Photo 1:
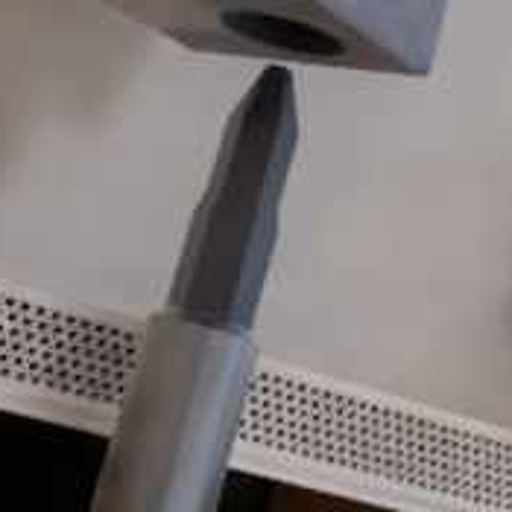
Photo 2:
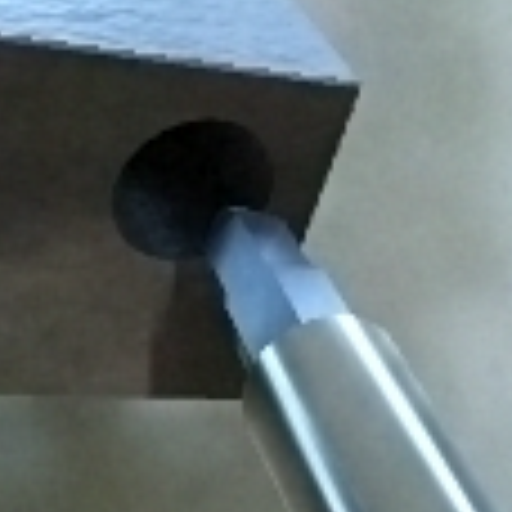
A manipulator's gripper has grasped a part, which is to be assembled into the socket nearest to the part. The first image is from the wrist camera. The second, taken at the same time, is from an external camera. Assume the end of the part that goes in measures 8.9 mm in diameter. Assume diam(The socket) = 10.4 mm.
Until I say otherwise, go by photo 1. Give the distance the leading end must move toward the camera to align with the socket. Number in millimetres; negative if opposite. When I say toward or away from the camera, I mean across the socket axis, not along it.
1.9
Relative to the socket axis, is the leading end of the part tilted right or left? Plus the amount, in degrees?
right, 1°
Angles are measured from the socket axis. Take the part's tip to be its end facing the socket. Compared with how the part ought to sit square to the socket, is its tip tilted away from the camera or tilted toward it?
Away from the camera
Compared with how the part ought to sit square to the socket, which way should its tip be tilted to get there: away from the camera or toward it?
Toward it
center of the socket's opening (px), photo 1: (282, 33)
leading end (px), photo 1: (279, 68)
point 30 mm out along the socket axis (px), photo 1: (181, 407)
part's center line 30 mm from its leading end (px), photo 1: (173, 438)
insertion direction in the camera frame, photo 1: [0.26, -0.95, 0.15]
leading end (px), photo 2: (229, 218)
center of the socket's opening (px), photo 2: (194, 190)
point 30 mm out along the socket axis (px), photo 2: (358, 448)
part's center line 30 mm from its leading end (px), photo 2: (364, 463)
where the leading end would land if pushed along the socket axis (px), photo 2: (218, 201)
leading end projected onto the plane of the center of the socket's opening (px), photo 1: (287, 40)
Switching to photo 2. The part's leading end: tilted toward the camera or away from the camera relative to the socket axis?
away
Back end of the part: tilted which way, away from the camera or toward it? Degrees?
Toward the camera, 5°
